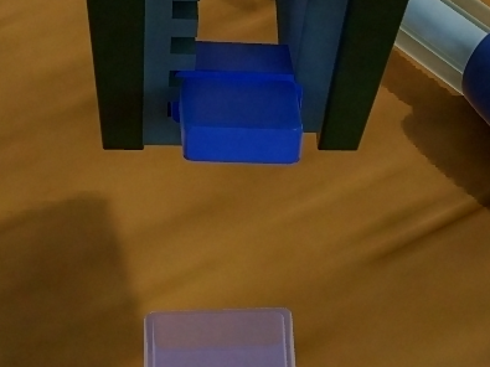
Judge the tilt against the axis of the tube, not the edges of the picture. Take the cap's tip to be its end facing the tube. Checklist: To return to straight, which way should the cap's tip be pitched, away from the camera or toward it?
The tip should be pitched 11° away from the camera.
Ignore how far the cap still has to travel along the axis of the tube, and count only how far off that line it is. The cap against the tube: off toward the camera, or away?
toward the camera
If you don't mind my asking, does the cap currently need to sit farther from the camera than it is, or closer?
farther
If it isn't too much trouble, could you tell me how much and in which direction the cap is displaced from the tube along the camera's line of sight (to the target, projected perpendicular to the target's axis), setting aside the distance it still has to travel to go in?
3 mm toward the camera
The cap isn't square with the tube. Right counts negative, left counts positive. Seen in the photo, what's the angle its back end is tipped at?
2°
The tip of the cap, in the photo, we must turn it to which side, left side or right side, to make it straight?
left
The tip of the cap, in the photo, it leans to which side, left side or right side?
right
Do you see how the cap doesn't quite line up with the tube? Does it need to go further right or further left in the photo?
It needs to go further left.
